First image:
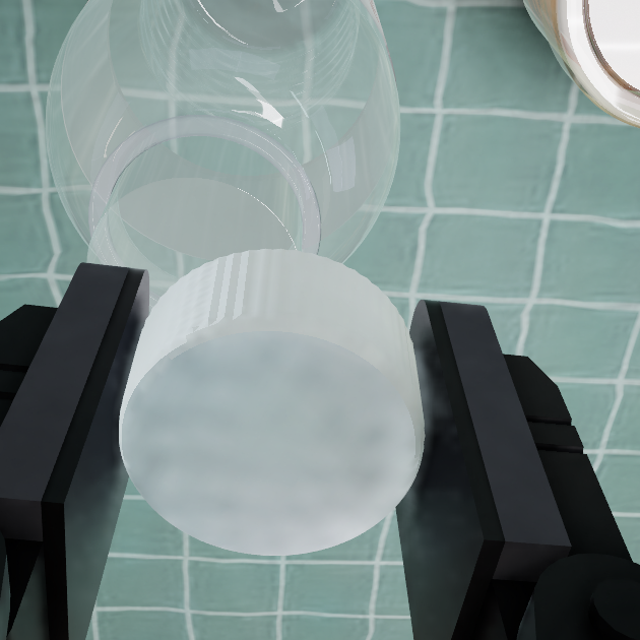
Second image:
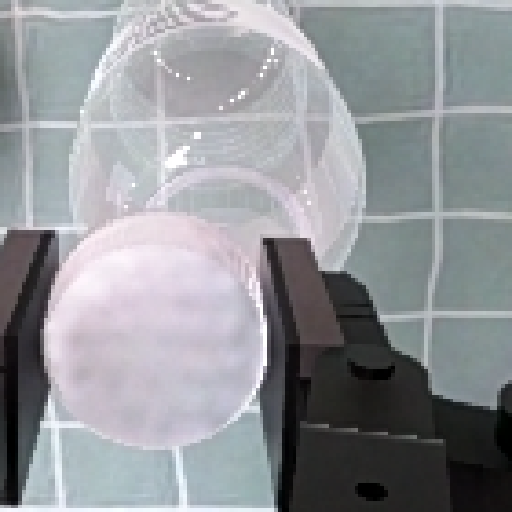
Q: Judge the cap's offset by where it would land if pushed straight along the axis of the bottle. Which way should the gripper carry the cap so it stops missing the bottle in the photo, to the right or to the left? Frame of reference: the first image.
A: It should carry it to the left.
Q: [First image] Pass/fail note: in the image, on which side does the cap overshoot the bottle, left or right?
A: Right
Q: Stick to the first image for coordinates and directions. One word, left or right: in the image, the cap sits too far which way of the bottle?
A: right
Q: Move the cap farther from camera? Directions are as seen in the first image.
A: No
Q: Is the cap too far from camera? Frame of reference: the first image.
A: Yes
